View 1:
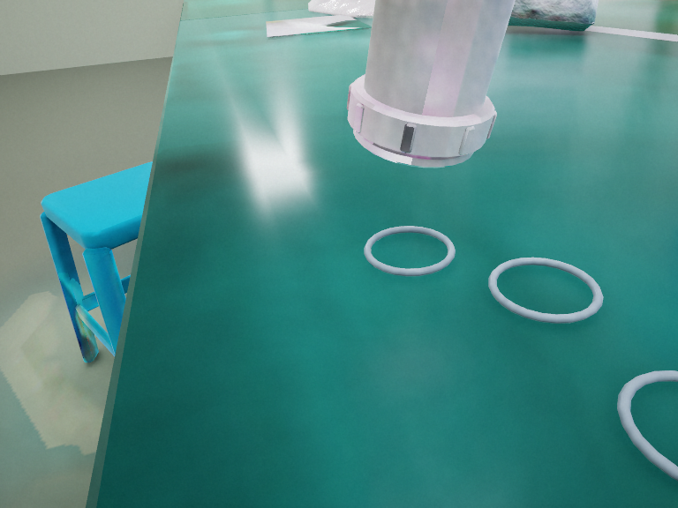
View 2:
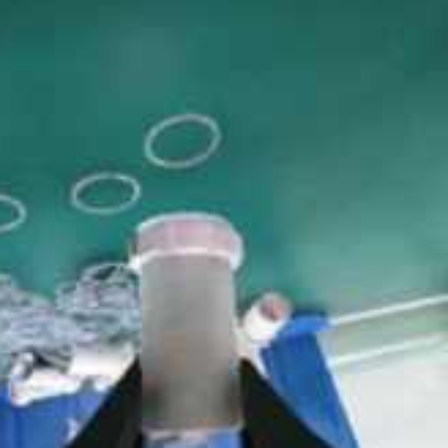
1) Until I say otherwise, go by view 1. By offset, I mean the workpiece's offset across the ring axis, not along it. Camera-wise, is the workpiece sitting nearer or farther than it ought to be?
nearer

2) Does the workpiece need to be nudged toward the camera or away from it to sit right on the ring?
Away from it

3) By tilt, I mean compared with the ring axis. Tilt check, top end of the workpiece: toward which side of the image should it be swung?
Left

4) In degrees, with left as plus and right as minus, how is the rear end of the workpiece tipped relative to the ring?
-11°

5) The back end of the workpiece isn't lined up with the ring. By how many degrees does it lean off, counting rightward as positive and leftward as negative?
+11°

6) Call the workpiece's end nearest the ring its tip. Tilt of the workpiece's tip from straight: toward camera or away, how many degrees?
Away, 6°

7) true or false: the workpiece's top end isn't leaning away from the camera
true
